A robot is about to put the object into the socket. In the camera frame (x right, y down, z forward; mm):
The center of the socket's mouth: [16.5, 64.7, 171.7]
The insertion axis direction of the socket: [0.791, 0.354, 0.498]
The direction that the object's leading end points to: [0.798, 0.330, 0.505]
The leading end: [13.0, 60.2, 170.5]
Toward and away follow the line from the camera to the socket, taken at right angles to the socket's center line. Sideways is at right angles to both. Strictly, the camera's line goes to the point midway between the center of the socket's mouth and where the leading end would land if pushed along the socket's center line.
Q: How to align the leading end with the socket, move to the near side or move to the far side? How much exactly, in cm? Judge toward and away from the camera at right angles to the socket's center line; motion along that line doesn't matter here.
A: 0.04 cm to the near side
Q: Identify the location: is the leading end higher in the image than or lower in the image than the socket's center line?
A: Higher
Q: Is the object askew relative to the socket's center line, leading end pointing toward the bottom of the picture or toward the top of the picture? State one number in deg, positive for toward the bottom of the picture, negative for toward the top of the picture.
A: -1
